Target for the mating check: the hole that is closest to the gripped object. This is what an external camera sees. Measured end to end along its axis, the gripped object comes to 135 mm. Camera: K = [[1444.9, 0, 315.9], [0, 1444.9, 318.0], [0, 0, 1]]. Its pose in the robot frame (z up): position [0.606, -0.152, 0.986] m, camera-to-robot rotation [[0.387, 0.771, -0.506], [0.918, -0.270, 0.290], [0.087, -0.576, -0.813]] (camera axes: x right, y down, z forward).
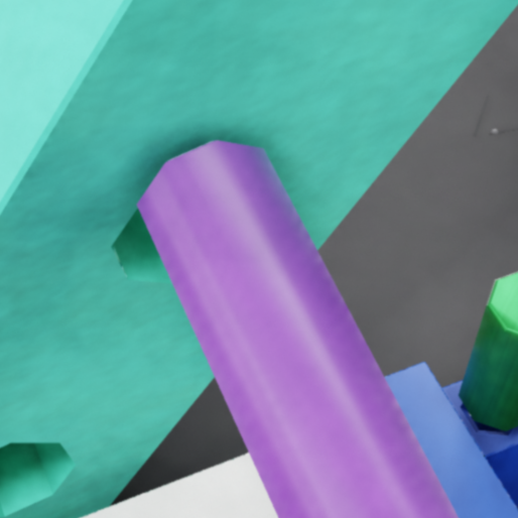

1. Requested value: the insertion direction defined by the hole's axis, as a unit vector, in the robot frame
[-1.00, 0.00, 0.00]
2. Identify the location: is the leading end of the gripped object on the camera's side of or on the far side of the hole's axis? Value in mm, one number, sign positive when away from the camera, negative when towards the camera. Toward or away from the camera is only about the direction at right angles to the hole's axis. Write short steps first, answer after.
Leading end at (202, 184), hole at (189, 232)
Gap along the axis ≈ 2.8 mm
Pushed straight in, it lands at (195, 169)
Its miss has a component of 55.3 px towards the camera
Scale that way ≈ 4.38 px/mm
Offset = 55.3 / 4.38 = 12.6 mm
Answer: -12.6
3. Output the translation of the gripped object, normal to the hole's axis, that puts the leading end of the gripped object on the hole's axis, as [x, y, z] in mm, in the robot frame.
[0.0, -0.5, -13.3]
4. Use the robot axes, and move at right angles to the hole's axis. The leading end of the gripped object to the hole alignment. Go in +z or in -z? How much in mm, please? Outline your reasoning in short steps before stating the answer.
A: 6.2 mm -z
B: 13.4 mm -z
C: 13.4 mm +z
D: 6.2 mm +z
Move right ≈ -4.4 mm, along [0.00, 0.96, 0.29]
Move away from the camera ≈ 12.6 mm, along [0.00, 0.29, -0.96]
z: -4.4 × 0.29 + 12.6 × -0.96 = -13.4 mm
Answer: B
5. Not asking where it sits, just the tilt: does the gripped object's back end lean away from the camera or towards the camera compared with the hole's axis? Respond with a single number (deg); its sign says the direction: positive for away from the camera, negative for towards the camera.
0
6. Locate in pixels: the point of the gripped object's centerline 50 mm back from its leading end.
(356, 498)
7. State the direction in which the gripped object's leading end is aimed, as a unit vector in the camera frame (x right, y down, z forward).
[-0.39, -0.77, 0.51]
